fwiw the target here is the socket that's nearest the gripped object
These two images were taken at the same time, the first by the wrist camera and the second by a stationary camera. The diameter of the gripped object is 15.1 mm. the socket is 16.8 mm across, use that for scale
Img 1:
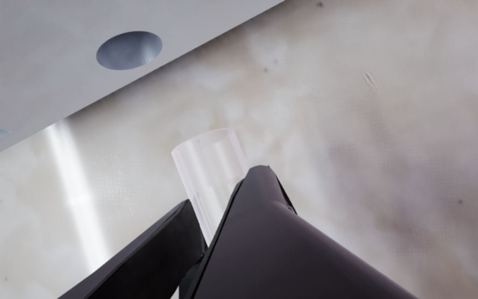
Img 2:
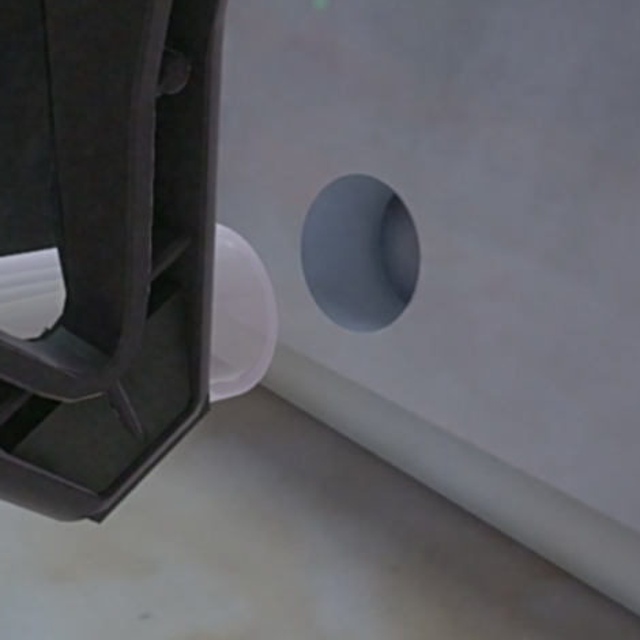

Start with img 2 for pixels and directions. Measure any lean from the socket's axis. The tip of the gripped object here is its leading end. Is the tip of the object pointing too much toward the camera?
Yes

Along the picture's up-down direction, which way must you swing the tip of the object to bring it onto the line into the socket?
Downward

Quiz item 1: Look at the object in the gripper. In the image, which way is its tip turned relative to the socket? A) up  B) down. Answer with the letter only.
A

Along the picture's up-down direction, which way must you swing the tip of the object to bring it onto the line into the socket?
Downward

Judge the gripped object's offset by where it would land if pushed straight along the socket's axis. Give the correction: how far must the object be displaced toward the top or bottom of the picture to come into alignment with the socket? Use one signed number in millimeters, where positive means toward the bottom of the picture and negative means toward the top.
-3.7 mm

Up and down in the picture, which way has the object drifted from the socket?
Down

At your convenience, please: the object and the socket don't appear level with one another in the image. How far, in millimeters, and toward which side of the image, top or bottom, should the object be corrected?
Toward the top, 3.7 mm

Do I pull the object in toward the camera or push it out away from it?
Push it out away from the camera, 9.4 mm.
